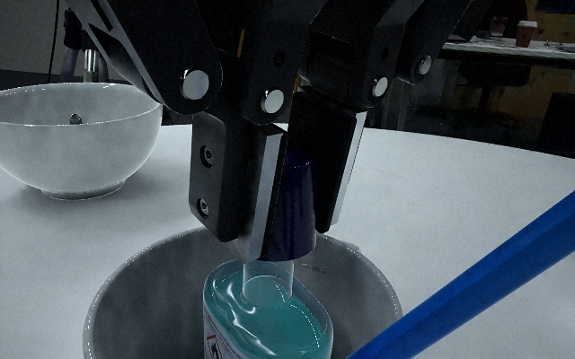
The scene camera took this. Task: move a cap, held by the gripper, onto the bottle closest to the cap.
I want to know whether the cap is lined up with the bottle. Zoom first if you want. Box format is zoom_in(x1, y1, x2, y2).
zoom_in(190, 179, 370, 359)
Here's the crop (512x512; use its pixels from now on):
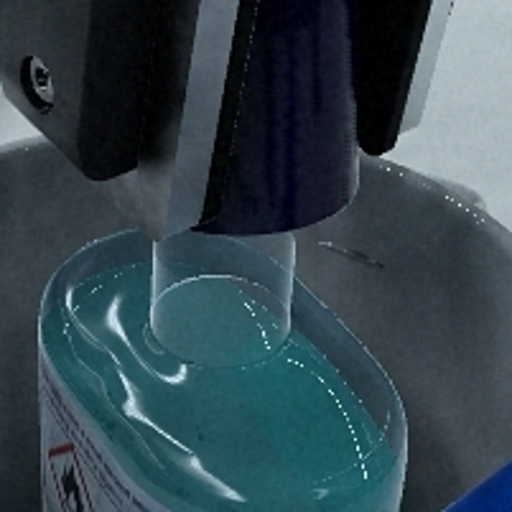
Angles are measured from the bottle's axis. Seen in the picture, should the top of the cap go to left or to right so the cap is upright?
right
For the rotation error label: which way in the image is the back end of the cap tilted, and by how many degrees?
Left, 5°
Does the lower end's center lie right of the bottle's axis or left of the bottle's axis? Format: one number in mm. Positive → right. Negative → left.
+2
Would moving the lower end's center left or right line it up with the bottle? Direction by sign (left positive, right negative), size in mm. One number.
+2
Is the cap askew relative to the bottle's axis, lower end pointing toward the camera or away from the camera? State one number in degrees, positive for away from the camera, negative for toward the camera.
-7
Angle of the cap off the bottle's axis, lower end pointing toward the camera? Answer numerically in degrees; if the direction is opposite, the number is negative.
+7
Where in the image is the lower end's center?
(250, 186)
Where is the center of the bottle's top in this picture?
(223, 318)
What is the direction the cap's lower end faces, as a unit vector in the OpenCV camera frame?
[0.03, 0.96, 0.29]
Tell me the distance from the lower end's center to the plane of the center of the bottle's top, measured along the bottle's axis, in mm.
17 mm
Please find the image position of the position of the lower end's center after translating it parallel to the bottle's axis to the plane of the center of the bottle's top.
(242, 319)
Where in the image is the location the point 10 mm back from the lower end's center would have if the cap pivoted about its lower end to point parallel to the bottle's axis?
(255, 101)
